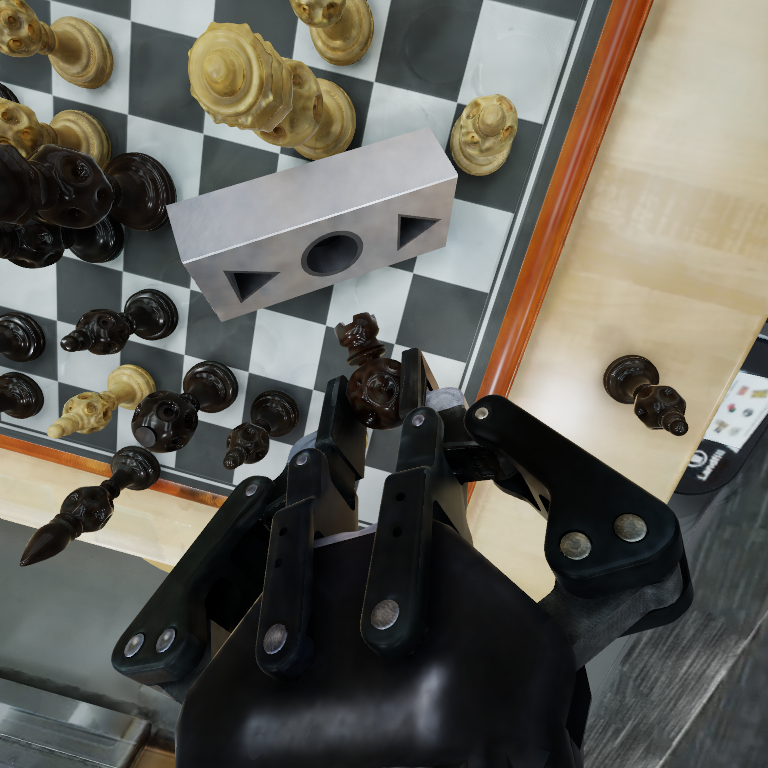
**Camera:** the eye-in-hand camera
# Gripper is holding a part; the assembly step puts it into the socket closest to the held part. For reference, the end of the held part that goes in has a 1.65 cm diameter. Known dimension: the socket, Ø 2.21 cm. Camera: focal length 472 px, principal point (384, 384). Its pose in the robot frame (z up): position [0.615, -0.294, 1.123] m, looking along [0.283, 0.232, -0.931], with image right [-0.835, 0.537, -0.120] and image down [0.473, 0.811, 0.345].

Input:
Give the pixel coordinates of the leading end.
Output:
(353, 321)

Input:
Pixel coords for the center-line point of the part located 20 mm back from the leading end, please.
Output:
(373, 368)

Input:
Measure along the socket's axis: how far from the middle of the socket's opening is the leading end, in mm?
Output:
33.1 mm

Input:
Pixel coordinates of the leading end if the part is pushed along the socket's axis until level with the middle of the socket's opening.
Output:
(325, 254)

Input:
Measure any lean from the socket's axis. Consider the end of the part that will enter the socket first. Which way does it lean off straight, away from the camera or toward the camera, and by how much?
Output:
Toward the camera, 12°

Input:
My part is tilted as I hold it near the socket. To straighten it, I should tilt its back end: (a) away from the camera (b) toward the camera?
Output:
b

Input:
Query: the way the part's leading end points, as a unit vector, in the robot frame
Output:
[-0.08, -0.91, -0.41]

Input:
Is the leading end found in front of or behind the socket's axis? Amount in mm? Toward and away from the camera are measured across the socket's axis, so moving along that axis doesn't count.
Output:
2.0 mm in front

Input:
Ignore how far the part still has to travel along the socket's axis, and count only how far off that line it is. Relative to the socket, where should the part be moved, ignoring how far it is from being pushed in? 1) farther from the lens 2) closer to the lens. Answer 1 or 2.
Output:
1

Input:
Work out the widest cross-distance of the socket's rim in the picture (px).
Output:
54

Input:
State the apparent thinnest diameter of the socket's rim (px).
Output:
33

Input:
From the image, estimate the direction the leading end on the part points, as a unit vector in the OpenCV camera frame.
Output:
[-0.37, -0.92, 0.15]

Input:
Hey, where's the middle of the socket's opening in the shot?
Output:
(332, 255)

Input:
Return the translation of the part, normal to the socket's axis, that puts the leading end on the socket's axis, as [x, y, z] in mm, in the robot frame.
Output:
[-1.9, 1.5, -2.2]

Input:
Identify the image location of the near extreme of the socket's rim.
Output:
(325, 238)

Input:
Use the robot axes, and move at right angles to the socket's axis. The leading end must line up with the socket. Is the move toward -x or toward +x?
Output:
-x

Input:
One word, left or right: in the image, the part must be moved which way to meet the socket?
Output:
right

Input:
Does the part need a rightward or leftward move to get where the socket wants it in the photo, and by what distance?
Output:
Rightward, 2.6 mm
